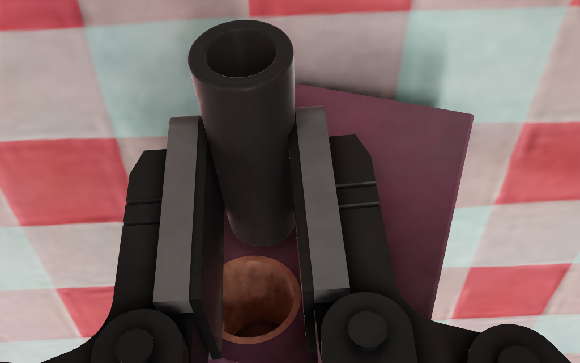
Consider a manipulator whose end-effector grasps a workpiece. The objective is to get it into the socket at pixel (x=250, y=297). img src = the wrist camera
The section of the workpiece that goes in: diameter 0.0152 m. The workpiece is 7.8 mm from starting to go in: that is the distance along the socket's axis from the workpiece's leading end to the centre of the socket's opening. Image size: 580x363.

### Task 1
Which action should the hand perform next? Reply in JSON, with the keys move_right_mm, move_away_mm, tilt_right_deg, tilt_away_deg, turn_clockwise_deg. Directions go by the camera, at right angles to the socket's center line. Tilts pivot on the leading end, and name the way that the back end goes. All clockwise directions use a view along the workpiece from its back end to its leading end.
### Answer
{"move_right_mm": -5.4, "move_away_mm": -13.0, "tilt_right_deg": 0, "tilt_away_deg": 3, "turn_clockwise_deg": 0}
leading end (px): [263, 219]
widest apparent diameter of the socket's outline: 87 px
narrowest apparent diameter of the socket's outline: 75 px
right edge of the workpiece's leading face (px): [296, 213]
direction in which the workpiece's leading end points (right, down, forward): [0.05, 0.62, 0.79]
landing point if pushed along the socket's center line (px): [266, 241]
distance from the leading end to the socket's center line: 14 mm
